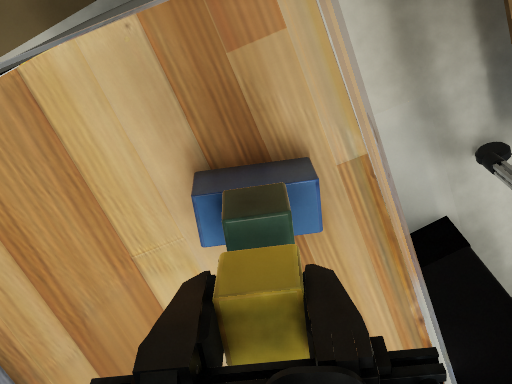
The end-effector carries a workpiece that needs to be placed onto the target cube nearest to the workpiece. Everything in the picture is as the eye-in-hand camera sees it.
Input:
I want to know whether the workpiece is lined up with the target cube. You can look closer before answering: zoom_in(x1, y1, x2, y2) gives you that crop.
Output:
zoom_in(140, 150, 360, 370)
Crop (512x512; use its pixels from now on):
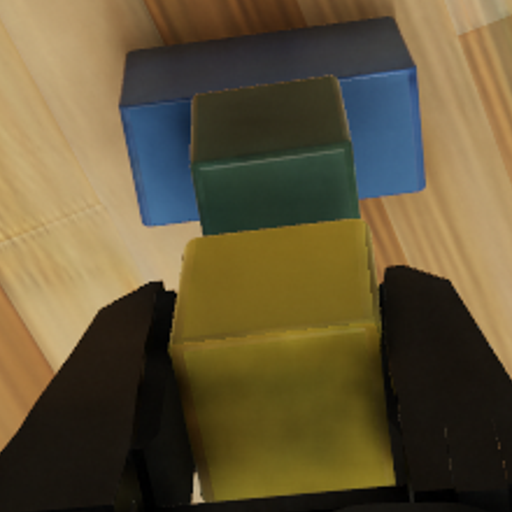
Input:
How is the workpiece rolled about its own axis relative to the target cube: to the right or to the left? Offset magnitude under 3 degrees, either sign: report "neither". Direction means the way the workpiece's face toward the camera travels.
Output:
neither
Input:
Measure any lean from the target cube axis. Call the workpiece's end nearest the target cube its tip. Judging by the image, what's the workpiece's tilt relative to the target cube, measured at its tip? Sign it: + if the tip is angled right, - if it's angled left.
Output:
3.8°
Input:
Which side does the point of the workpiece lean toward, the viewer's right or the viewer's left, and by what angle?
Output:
The viewer's right, 3.8°
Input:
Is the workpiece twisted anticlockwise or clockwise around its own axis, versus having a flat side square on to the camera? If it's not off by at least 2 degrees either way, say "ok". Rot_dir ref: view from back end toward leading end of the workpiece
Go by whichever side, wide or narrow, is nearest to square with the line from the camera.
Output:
Anticlockwise
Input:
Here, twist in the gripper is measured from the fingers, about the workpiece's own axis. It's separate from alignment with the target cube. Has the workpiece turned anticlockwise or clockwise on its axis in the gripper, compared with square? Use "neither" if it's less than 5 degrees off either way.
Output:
neither
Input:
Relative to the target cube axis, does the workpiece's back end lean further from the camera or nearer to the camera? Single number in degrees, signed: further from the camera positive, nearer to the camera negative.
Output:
-1.2
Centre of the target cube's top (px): (281, 226)
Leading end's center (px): (288, 304)
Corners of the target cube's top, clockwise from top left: (188, 165), (352, 142), (369, 285), (214, 306)
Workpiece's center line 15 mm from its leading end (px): (288, 360)
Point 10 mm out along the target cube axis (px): (284, 256)
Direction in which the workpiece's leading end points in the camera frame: [0.02, -0.41, 0.91]
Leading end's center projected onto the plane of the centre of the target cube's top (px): (280, 228)
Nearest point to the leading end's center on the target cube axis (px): (289, 302)
